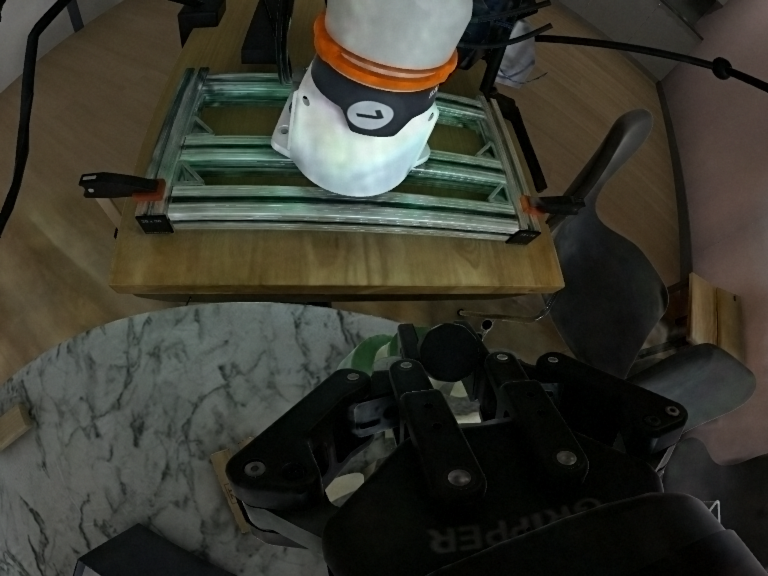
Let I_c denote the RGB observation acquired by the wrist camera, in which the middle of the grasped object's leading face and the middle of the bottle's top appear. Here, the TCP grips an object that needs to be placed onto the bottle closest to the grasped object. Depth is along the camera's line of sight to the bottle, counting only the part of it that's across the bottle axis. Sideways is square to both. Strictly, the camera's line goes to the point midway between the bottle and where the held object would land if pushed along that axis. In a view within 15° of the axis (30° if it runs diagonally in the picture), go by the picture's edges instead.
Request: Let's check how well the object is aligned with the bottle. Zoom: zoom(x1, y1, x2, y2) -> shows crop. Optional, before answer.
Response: zoom(320, 290, 480, 450)
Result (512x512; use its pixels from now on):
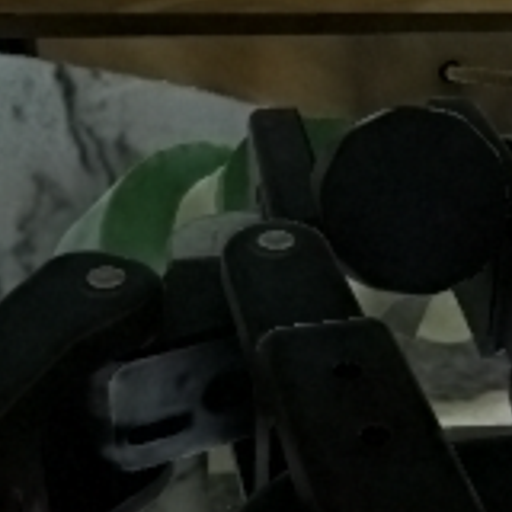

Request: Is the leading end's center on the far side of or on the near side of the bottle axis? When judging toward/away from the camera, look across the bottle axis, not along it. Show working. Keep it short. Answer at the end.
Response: Leading end at (392, 201), bottle at (335, 179)
Gap along the axis ≈ 33.8 mm
Pushed straight on, it lands at (305, 238)
Its miss has a component of 52.1 px to the near side
Scale that way ≈ 5.98 px/mm
Offset = 52.1 / 5.98 = 8.7 mm
So: near side

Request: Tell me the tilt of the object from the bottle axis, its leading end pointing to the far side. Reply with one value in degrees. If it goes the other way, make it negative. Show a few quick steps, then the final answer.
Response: Leading end at (392, 201)
10 mm back along its center line: (408, 202)
If it were straight, that would be at (426, 187)
The difference has a component of 21.3 px to the near side
At about 7.52 px/mm, that's 21.3 / 7.52 = 2.8 mm
Its rear end leans asin(2.8 / 10) = 16° that way, so its leading end points to the far side
So: 16

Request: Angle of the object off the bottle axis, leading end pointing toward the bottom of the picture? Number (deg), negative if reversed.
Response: -4

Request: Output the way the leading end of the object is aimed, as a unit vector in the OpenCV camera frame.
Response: [-0.02, 0.16, 0.99]

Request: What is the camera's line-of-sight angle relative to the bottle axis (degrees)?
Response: 23

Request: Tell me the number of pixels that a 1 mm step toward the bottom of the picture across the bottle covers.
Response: 6.3
